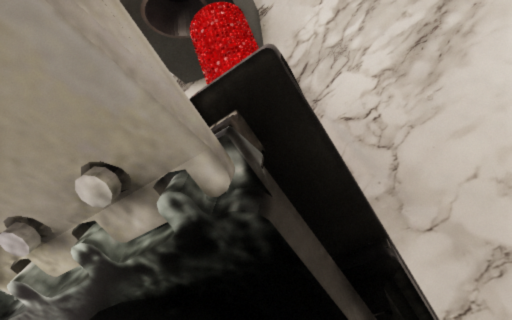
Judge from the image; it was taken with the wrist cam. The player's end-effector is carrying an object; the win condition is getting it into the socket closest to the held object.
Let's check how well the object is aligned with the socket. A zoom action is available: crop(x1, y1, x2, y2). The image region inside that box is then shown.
crop(100, 0, 340, 240)
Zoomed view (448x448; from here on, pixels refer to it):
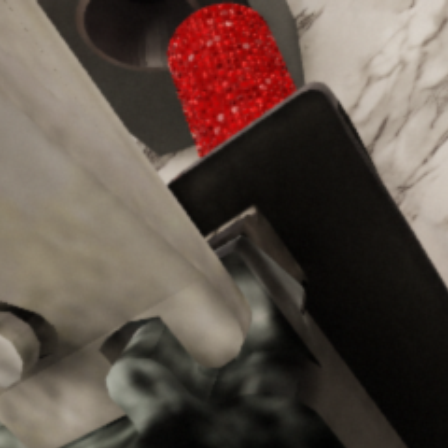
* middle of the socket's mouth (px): x=144, y=29
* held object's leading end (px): x=217, y=45
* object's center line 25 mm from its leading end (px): x=238, y=99
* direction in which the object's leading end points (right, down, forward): [-0.34, -0.90, 0.29]
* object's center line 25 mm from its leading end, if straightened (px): x=224, y=105
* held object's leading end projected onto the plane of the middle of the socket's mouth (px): x=215, y=18
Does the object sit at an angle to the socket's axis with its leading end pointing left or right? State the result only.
left
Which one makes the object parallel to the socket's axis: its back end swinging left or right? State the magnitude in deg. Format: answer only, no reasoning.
left, 12 degrees
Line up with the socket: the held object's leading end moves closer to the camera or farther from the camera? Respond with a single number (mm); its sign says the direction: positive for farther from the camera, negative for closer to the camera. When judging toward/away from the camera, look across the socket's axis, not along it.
5.3
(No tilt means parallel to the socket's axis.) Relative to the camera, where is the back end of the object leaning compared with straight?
Toward the camera
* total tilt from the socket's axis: 13 degrees
